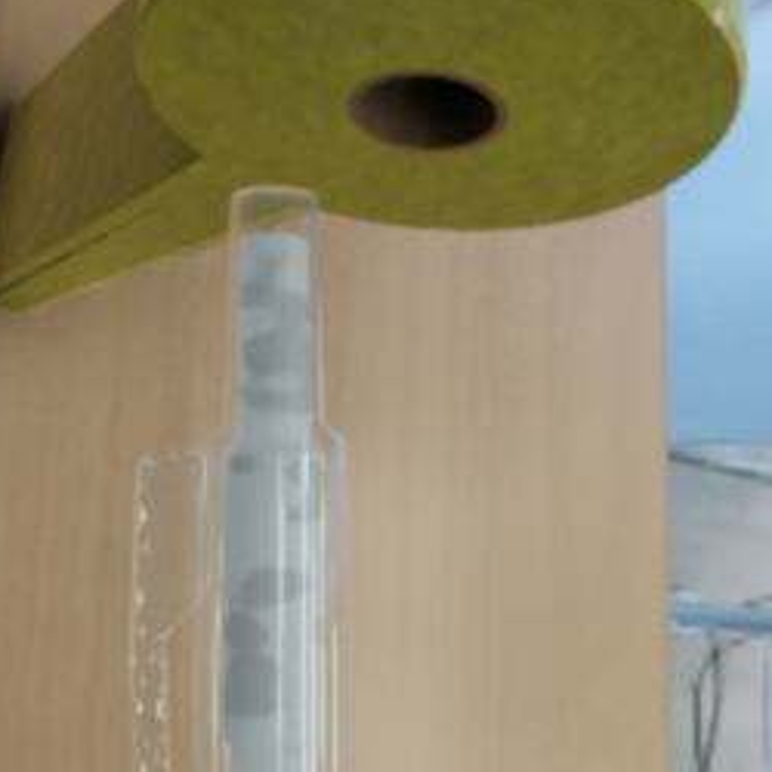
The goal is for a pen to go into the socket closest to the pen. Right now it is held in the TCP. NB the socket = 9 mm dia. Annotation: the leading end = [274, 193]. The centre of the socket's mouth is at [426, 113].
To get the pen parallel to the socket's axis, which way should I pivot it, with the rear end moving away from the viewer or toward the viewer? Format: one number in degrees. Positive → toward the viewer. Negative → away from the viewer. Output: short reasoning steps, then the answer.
If it were straight, the pen would be seen about 66° from end-on
It's seen about 75° from end-on
Its rear end leans 75 - 66 = 9° away from the viewer, so its leading end points toward the viewer
So: 9
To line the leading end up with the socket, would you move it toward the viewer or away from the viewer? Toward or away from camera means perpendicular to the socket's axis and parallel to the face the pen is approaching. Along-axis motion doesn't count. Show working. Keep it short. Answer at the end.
Leading end at [274, 193], socket at [426, 113]
Gap along the axis ≈ 6.0 mm
Pushed straight in, it lands at [287, 109]
Its miss has a component of 13.6 px away from the viewer
Scale that way ≈ 7.69 px/mm
Offset = 13.6 / 7.69 = 1.8 mm
So: toward
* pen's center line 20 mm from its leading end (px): [274, 502]
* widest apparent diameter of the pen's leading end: 87 px
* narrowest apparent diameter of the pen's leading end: 23 px
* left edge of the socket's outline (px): [357, 105]
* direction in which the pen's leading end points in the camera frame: [0.00, -1.00, 0.09]
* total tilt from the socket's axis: 12 degrees
